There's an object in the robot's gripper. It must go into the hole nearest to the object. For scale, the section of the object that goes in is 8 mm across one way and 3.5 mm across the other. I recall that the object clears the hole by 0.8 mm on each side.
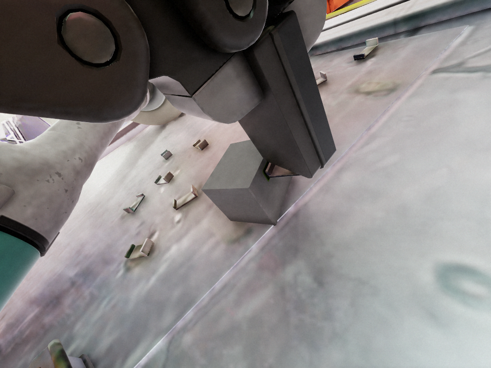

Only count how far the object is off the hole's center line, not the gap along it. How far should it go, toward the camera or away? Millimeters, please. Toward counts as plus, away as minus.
-4 mm

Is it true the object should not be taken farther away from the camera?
No

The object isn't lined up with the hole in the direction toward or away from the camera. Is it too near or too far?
Too near

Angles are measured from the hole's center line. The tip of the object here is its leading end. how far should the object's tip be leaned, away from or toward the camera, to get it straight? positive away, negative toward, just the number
-5°
